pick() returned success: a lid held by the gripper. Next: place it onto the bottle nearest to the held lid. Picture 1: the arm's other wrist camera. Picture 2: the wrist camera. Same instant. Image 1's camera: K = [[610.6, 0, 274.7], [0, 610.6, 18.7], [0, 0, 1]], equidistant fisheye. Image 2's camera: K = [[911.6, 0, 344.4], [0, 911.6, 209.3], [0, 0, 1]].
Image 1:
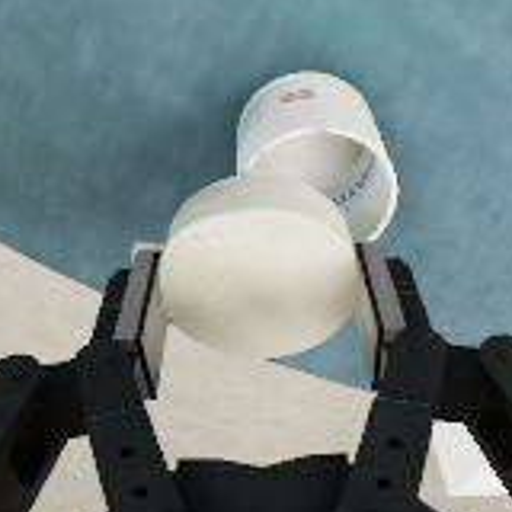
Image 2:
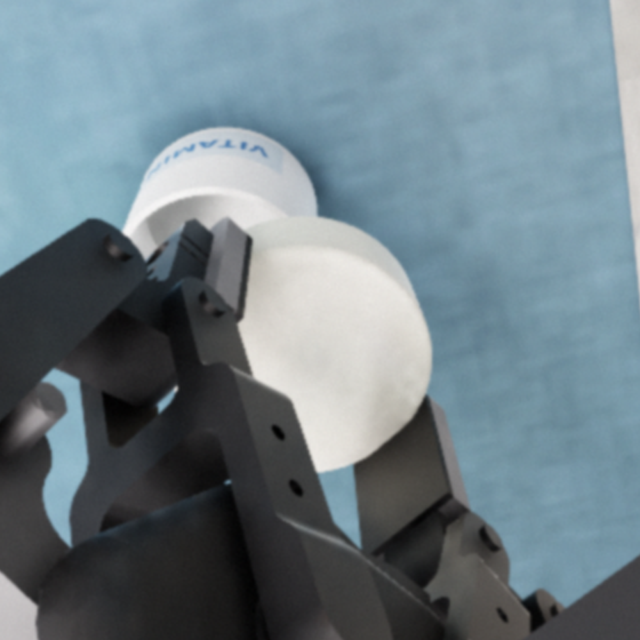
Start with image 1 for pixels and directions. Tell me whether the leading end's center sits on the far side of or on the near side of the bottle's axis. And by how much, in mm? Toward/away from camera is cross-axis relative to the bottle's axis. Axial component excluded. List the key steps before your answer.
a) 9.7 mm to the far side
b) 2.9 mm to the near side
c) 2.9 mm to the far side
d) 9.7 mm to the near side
Image 1: leading end at [258, 250], bottle at [317, 199]
Image 2: leading end at [301, 323], bottle at [215, 283]
Let g be the gap along the axis, d the offset away from image 1's camera, and s the offset to the right in image 1
s ≈ -18.4 mm
In image 1 it looks 12.0 mm out along the axis: 0.54 g + 0.84 d + 0.08 s = 12.0
In image 2 it looks 5.6 mm out along the axis: 0.46 g - 0.76 d - 0.46 s = 5.6
Solving: g = 9.8 mm, d = 9.7 mm
Answer: a

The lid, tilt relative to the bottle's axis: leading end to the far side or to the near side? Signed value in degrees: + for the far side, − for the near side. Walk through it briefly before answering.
Leading end at [258, 250]
10 mm back along its center line: [259, 272]
If it were straight, that would be at [259, 271]
The difference has a component of 0.6 px to the far side
At about 2.75 px/mm, that's 0.6 / 2.75 = 0.2 mm
Its back end leans asin(0.2 / 10) = 1° that way, so its leading end points to the near side
Answer: -1
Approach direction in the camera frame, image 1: [-0.03, -0.26, 0.96]
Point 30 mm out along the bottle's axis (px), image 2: [202, 350]
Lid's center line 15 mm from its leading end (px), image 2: [302, 357]
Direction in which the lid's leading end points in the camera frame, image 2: [-0.06, -0.37, 0.93]
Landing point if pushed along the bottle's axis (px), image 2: [300, 303]
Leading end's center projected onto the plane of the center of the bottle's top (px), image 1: [258, 231]

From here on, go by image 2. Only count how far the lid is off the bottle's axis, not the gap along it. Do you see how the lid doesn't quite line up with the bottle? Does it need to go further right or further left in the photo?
It needs to go further left.
